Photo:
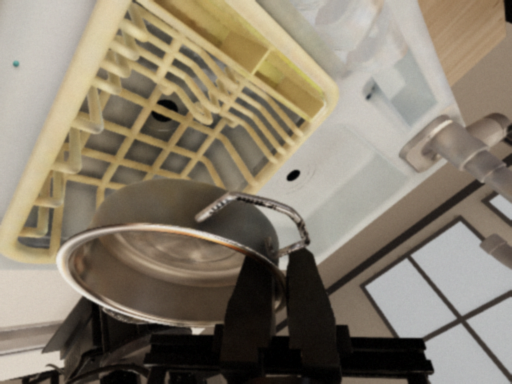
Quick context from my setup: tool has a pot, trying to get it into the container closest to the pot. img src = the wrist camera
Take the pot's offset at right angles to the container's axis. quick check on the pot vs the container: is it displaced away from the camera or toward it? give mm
away from the camera, 7.6 mm
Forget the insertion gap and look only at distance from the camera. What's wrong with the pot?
Too far from the camera.
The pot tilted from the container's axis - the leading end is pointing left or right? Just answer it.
Right
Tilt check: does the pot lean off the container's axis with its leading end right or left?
Right
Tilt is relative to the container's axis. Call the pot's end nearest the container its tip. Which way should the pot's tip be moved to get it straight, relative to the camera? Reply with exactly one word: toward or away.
toward
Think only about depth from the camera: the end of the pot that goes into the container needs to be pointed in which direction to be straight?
Toward the camera
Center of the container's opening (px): (179, 175)
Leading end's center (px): (192, 235)
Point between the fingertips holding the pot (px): (279, 256)
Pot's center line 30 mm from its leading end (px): (178, 290)
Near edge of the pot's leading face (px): (174, 175)
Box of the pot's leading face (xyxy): [105, 176, 274, 274]
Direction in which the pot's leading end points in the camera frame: [0.05, -0.73, 0.68]
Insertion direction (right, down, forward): [-0.40, -0.72, 0.57]
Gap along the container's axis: 36.9 mm
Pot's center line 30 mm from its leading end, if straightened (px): (209, 287)
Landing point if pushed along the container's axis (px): (175, 186)
